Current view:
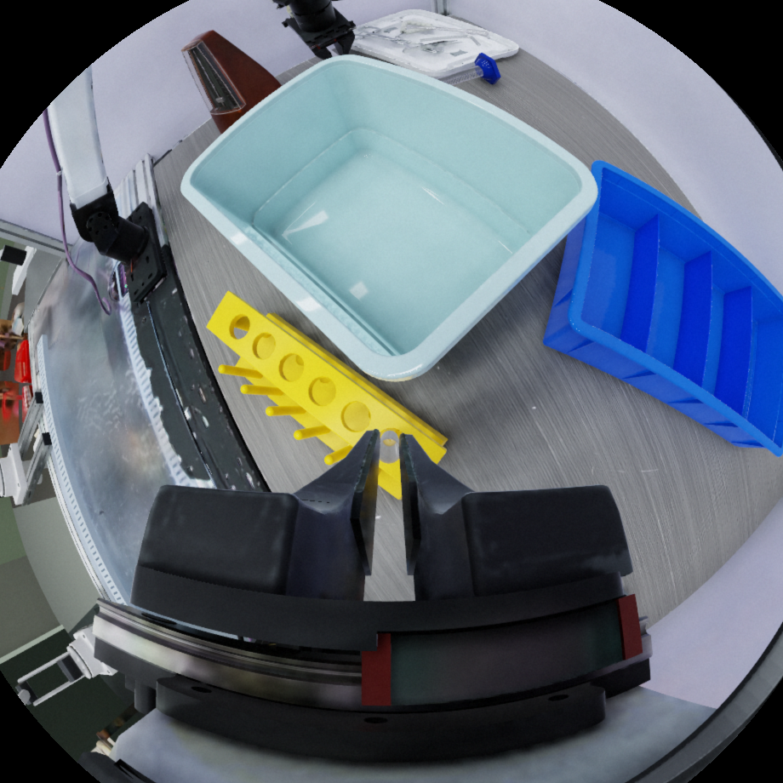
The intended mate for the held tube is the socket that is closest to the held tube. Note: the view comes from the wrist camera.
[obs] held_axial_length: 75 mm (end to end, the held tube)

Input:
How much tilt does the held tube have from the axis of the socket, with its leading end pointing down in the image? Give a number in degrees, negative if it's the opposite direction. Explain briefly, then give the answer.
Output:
Leading end at (389, 438)
50 mm back along its center line: (389, 445)
If it were straight, that would be at (375, 447)
The difference has a component of 2.6 px up in the image
At about 1.86 px/mm, that's 2.6 / 1.86 = 1.4 mm
Its rear end leans asin(1.4 / 50) = 2° that way, so its leading end points down in the image
Answer: 2
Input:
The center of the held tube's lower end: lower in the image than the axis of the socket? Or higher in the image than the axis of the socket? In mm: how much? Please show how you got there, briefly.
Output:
Leading end at (389, 438), socket at (391, 443)
Gap along the axis ≈ 5.4 mm
Pushed straight in, it lands at (390, 437)
Its miss has a component of 6.0 px up in the image
Scale that way ≈ 1.41 px/mm
Offset = 6.0 / 1.41 = 4.3 mm
Answer: Higher, 4.3 mm
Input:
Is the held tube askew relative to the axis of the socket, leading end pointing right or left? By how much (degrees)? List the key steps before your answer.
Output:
Leading end at (389, 438)
50 mm back along its center line: (389, 445)
If it were straight, that would be at (375, 447)
The difference has a component of 13.5 px right
At about 1.85 px/mm, that's 13.5 / 1.85 = 7.3 mm
Its rear end leans asin(7.3 / 50) = 8° that way, so its leading end points left
Answer: Left, 8°
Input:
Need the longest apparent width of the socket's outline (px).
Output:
31 px
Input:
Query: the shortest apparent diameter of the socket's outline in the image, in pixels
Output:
30 px
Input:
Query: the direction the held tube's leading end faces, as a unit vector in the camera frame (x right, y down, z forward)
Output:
[-0.01, -0.02, 1.00]
